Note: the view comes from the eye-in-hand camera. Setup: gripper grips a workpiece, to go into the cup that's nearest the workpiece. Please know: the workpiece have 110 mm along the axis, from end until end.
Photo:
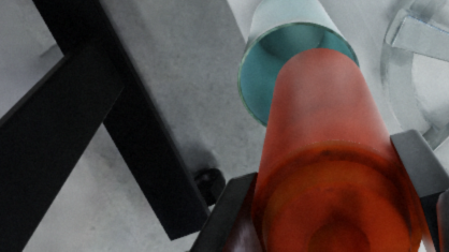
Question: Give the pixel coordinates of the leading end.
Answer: x=320, y=91
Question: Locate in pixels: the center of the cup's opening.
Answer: x=299, y=81
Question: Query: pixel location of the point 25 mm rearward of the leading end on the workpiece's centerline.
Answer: x=323, y=116
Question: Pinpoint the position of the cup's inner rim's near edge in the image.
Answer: x=287, y=26
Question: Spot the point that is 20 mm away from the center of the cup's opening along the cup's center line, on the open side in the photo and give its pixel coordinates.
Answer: x=303, y=106
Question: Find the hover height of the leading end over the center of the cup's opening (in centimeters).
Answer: 0.51
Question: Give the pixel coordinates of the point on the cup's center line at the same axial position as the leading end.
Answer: x=300, y=87
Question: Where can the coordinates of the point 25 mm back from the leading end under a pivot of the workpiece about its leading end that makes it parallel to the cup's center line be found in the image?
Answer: x=328, y=126
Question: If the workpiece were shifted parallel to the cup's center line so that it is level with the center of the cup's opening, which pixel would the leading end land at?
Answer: x=318, y=85
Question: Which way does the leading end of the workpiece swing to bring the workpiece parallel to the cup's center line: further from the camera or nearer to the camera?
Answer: nearer
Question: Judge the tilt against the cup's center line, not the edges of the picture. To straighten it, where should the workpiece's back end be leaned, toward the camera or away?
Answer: It should be leaned away from the camera.
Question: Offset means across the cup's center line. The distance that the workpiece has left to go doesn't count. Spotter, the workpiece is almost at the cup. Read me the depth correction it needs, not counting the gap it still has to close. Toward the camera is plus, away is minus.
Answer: +3.5 mm
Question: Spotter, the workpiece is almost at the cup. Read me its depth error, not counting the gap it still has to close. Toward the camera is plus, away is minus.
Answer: -3.5 mm
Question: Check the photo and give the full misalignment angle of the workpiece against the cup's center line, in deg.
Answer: 9.0
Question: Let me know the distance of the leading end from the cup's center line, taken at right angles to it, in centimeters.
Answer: 0.76
